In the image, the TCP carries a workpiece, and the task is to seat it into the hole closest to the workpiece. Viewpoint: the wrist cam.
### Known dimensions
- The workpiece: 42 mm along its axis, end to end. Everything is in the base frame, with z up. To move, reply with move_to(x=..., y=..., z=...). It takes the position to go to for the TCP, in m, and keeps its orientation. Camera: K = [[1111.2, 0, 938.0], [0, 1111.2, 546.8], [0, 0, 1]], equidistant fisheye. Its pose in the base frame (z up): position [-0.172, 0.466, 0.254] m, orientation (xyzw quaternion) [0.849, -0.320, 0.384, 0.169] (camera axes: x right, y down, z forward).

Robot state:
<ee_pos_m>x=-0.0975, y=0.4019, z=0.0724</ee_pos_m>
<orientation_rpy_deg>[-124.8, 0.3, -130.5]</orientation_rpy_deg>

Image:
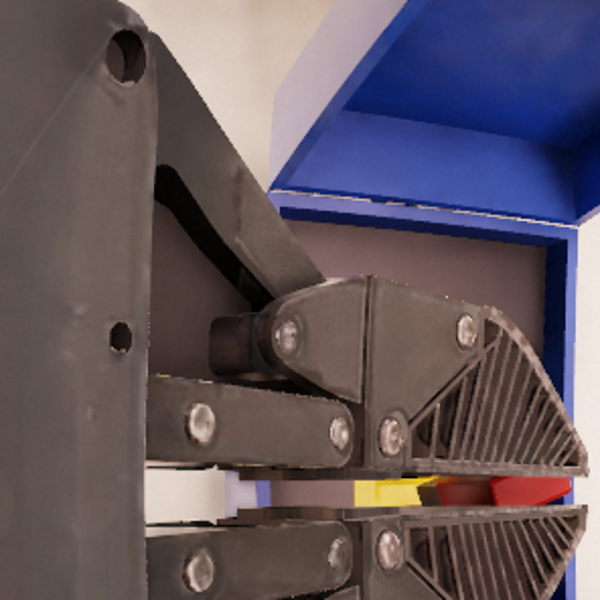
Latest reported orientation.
[-124.8, 0.3, -130.5]
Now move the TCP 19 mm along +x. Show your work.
Now at x=-0.0975, y=0.4019, z=0.0724
Move by x=0.0190, y=0.0000, z=0.0000
x: -0.0975 + 0.0190 = -0.0785
y: 0.4019 + 0.0000 = 0.4019
z: 0.0724 + 0.0000 = 0.0724
=> move_to(x=-0.0785, y=0.4019, z=0.0724)
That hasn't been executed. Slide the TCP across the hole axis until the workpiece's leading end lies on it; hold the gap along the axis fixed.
move_to(x=-0.0944, y=0.4056, z=0.0724)
